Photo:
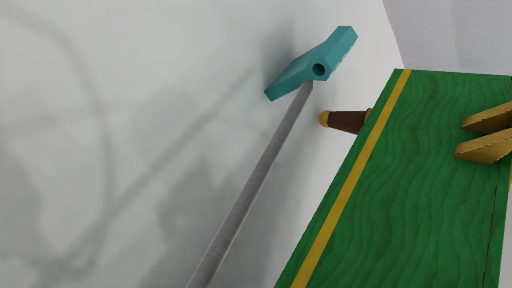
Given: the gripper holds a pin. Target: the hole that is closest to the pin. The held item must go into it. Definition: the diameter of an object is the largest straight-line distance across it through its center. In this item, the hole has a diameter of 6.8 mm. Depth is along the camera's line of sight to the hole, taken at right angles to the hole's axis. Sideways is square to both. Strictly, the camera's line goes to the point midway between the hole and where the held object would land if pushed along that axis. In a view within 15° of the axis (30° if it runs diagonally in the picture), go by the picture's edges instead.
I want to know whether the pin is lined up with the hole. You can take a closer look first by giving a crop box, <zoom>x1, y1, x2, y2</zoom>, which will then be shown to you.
<zoom>260, 50, 360, 150</zoom>
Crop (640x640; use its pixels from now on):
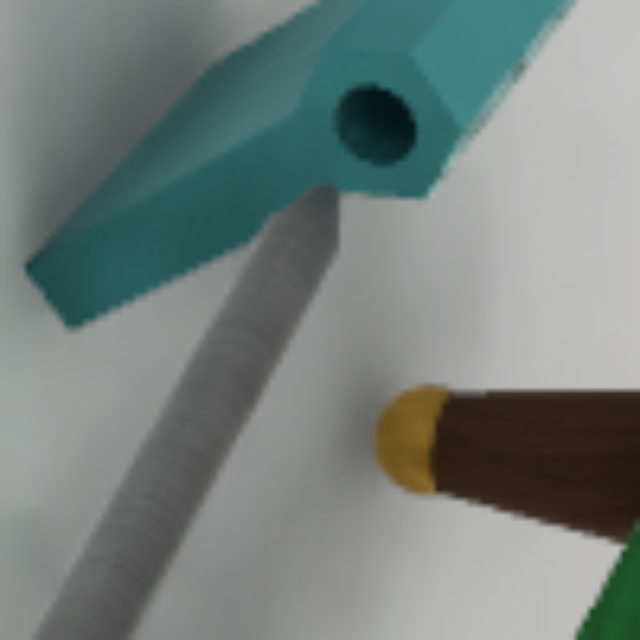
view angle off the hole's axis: 35.2°
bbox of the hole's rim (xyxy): [334, 85, 416, 165]
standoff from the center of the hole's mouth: 7.2 mm
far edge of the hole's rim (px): (351, 154)
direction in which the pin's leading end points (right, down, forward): [0.38, -0.63, 0.68]
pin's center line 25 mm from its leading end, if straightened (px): (188, 364)
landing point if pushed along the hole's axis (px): (362, 151)
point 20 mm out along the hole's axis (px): (271, 252)
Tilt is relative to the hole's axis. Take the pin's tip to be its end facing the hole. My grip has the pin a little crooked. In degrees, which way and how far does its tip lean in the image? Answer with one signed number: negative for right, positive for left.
6.2°
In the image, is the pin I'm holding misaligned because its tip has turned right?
No
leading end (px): (326, 195)
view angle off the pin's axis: 35.6°
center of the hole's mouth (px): (375, 125)
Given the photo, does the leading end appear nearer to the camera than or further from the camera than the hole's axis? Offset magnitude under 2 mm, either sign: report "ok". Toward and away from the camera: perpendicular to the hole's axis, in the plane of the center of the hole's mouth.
further
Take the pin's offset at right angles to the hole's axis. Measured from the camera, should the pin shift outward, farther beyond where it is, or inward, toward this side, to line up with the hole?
Inward
